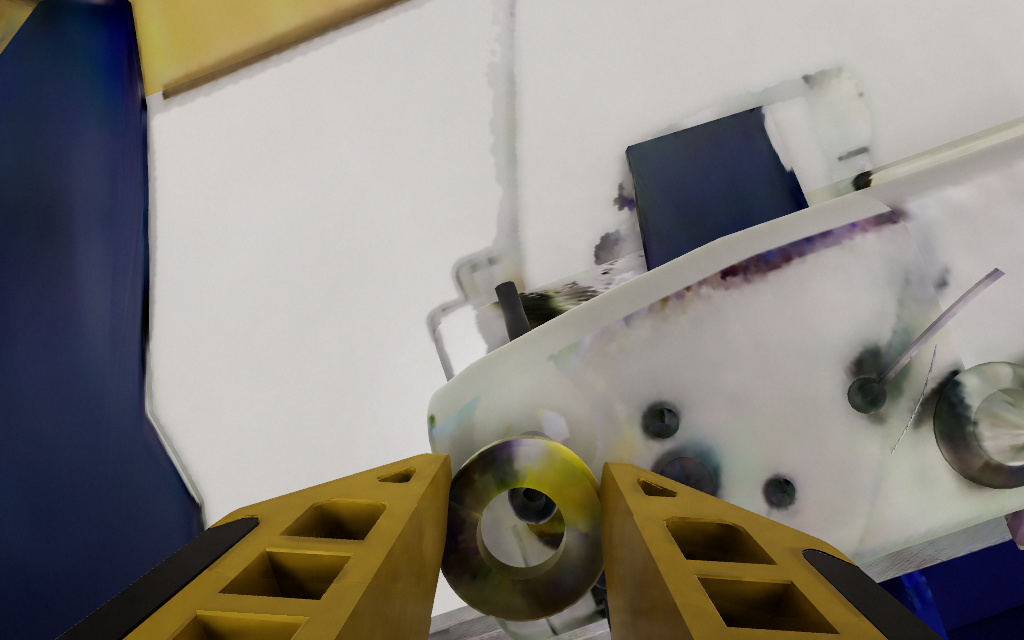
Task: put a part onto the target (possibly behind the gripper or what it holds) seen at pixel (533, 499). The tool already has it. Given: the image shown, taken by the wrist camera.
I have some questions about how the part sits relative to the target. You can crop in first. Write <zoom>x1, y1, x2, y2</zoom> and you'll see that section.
<zoom>420, 340, 680, 600</zoom>
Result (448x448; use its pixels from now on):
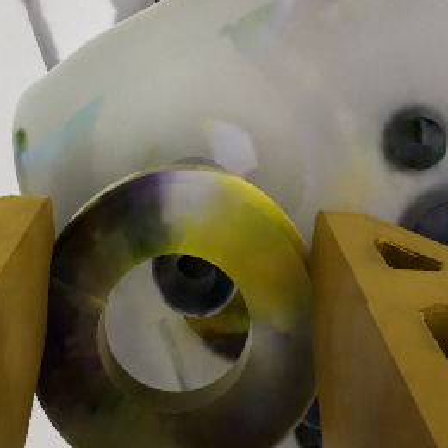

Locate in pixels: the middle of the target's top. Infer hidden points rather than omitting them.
(196, 274)

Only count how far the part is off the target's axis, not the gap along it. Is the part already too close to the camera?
No

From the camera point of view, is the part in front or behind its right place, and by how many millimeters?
Behind, 4 mm

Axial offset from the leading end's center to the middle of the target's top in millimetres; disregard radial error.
2 mm

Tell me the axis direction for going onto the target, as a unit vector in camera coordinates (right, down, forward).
[0.05, 0.04, 1.00]

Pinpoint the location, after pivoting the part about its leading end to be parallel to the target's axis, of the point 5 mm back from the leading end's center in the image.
(172, 331)

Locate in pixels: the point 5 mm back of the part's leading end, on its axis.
(172, 330)

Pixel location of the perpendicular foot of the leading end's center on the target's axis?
(196, 280)

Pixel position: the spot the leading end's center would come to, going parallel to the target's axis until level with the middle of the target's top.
(174, 306)

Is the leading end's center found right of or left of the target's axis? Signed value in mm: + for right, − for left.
-3

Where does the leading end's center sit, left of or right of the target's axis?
left

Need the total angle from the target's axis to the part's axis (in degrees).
0.9 degrees
